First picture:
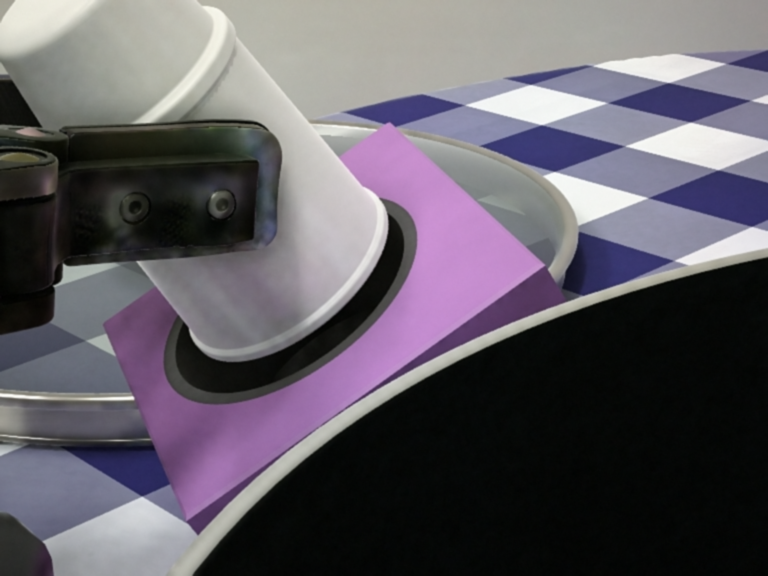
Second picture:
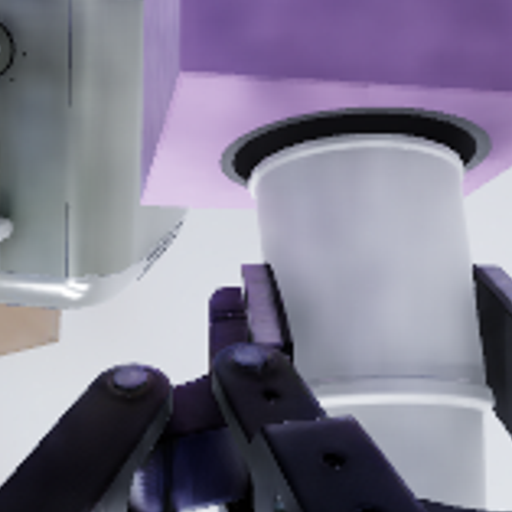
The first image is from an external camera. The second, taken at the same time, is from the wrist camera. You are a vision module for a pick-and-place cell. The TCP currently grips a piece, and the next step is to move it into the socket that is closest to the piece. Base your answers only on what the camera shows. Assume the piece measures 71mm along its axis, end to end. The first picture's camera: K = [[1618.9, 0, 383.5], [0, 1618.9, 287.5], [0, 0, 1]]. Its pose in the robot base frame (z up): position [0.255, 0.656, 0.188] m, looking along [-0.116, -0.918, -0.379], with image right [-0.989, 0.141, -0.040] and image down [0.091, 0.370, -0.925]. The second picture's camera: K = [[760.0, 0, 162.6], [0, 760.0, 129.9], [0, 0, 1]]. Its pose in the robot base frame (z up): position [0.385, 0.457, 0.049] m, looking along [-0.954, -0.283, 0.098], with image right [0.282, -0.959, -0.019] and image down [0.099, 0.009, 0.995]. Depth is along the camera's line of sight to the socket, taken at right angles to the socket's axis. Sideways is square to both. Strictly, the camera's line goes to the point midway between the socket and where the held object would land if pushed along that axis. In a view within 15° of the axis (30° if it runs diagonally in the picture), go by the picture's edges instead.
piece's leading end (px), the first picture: [289, 274]
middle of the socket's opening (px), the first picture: [287, 295]
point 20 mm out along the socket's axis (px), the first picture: [231, 218]
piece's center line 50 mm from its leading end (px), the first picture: [130, 78]
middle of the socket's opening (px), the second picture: [351, 160]
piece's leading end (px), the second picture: [353, 177]
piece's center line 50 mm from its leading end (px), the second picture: [380, 416]
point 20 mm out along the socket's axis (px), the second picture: [359, 249]
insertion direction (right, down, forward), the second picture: [0.01, -0.92, 0.40]
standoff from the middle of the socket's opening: 3 mm
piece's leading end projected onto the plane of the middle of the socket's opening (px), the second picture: [352, 165]
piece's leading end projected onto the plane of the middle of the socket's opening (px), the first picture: [296, 284]
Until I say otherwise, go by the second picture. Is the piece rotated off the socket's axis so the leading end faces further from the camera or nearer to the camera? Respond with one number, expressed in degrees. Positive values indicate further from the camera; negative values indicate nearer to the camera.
3.2
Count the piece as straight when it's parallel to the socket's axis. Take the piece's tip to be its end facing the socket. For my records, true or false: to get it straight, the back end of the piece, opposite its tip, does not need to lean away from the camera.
False
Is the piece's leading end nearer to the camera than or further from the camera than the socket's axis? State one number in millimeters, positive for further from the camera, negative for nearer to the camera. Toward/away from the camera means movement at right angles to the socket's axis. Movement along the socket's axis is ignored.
3
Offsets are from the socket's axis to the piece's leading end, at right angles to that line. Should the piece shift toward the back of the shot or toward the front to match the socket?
Toward the front
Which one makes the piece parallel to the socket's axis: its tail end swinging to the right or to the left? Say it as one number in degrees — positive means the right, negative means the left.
-0.7
